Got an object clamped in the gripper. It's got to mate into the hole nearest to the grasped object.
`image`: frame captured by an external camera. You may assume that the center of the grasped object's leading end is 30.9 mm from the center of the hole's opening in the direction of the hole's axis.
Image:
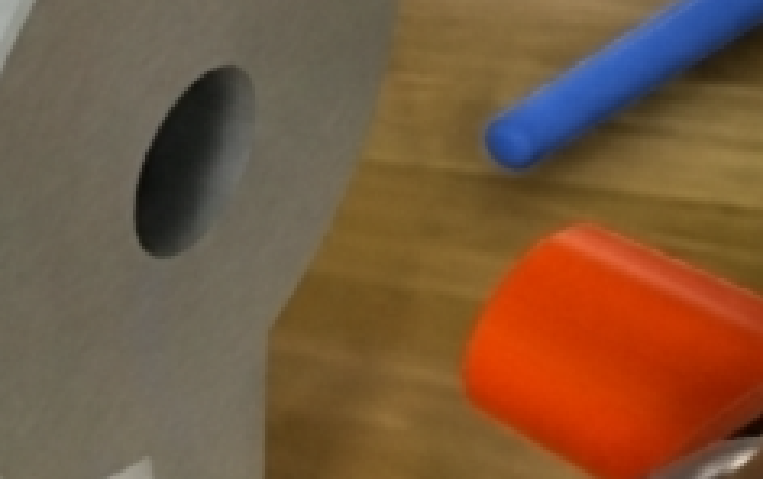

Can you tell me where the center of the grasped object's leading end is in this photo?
[536, 320]
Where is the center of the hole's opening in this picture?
[197, 164]
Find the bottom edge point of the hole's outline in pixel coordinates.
[155, 257]
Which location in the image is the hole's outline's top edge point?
[240, 68]
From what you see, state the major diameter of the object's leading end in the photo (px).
220 px
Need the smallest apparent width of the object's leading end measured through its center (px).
101 px
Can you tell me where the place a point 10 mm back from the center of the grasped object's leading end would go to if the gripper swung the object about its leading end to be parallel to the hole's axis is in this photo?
[691, 383]
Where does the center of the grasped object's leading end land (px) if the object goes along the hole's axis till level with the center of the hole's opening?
[162, 170]
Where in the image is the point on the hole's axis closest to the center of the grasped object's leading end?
[565, 308]
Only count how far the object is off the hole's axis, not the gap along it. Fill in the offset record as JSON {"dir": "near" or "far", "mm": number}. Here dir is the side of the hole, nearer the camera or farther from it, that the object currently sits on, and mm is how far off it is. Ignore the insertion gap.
{"dir": "near", "mm": 5.1}
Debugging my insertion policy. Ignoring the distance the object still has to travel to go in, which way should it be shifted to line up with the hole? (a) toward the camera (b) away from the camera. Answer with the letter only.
b
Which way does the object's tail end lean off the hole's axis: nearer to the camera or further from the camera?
Nearer
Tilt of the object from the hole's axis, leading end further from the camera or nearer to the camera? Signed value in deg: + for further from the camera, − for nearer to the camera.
12
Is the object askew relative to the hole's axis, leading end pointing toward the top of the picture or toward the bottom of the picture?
Up
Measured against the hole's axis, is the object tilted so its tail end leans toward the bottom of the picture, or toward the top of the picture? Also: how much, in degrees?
Down, 4 degrees
